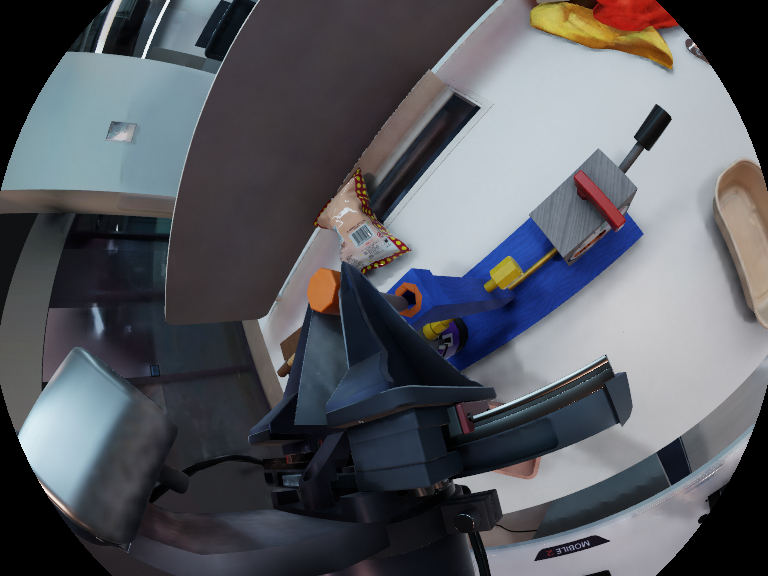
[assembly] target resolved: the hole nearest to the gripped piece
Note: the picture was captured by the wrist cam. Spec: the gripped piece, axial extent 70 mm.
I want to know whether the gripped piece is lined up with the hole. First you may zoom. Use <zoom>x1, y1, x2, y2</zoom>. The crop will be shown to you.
<zoom>350, 270, 450, 370</zoom>
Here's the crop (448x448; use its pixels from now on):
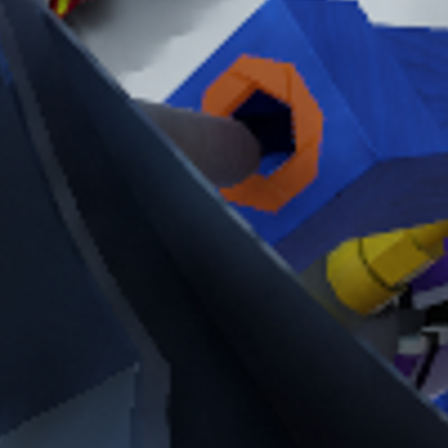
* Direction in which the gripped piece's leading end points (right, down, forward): [0.61, 0.15, 0.78]
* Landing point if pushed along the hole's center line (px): (260, 155)
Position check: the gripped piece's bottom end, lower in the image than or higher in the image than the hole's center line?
Lower
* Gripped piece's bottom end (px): (244, 156)
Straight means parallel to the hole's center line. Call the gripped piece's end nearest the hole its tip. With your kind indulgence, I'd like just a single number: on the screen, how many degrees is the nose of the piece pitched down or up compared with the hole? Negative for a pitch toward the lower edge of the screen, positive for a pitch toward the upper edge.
-8°
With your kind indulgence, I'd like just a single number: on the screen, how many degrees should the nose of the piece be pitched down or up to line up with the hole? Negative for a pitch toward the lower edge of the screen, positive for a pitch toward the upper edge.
+8°
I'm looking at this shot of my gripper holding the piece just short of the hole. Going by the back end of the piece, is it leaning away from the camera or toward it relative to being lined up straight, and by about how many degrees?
Toward the camera, 5°
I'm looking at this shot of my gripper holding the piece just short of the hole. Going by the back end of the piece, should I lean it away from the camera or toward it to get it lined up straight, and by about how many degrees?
Away from the camera, 5°
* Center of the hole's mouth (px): (258, 133)
